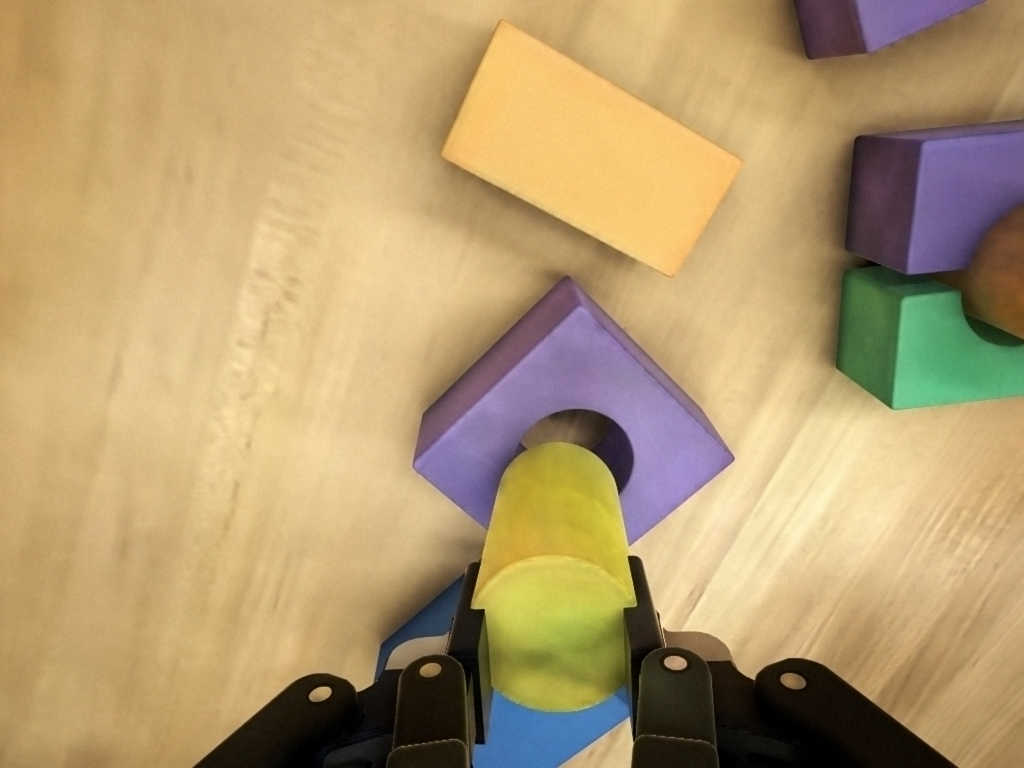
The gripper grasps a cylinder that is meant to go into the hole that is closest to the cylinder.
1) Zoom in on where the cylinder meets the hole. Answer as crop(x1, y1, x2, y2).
crop(320, 230, 850, 760)
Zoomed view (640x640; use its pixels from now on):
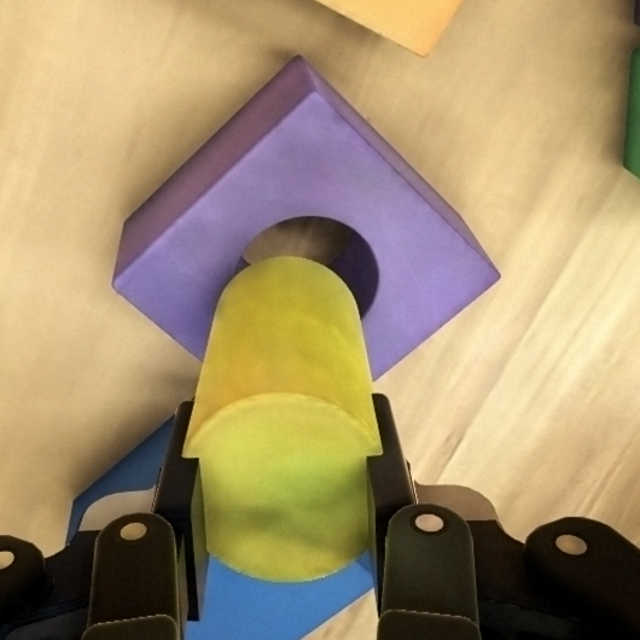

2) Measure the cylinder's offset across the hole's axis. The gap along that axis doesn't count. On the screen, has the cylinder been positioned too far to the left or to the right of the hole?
It has been positioned too far to the left.

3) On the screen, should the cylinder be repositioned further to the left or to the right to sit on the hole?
It should be repositioned further to the right.

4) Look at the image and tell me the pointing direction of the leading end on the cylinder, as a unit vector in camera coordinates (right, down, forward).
[0.07, -0.24, 0.97]

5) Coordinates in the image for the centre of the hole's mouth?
(306, 282)

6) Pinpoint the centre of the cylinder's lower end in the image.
(286, 323)

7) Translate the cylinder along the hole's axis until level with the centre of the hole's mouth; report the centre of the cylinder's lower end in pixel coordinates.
(284, 309)

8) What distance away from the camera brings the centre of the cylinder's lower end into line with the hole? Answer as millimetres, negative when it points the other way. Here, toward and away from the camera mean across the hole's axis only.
-7.1

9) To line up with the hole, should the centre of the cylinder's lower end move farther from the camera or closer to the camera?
Closer

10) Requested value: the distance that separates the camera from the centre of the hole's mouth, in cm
22.3 cm

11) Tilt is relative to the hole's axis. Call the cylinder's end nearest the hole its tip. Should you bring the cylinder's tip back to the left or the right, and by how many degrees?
The left, 4°

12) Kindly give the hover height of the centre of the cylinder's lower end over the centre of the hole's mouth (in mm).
7.1

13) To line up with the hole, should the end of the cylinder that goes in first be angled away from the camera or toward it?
toward

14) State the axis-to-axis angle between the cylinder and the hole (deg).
10
